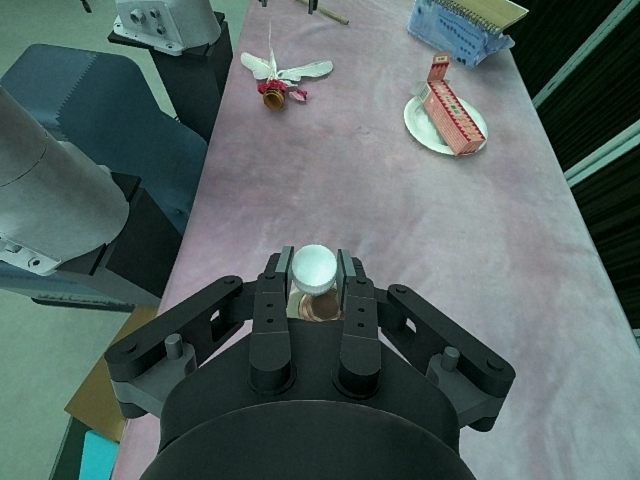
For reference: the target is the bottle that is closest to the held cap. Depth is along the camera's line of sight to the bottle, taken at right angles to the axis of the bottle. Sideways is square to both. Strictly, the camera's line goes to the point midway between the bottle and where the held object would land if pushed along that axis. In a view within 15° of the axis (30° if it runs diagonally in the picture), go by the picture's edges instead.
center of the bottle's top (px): [326, 303]
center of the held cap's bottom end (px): [314, 274]
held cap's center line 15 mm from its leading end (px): [314, 265]
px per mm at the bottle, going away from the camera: 1.5
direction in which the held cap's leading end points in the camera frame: [-0.03, 0.49, 0.87]
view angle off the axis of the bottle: 14.3°
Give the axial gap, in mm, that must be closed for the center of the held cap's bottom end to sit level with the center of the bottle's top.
Unclear when looking along the axis: roughly 12 to 32 mm. A side view would help.
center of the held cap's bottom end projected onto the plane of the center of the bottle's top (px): [312, 281]
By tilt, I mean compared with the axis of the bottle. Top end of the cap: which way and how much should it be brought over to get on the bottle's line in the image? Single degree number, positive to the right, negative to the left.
5.4°
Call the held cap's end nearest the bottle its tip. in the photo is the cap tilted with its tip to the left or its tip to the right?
right
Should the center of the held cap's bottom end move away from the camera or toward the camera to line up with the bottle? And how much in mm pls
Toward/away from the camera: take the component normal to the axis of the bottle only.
toward, 11 mm
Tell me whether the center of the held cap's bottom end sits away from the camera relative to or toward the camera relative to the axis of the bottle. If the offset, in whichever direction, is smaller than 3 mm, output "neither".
away
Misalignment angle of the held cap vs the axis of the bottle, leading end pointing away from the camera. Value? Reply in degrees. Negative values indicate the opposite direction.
-2.1
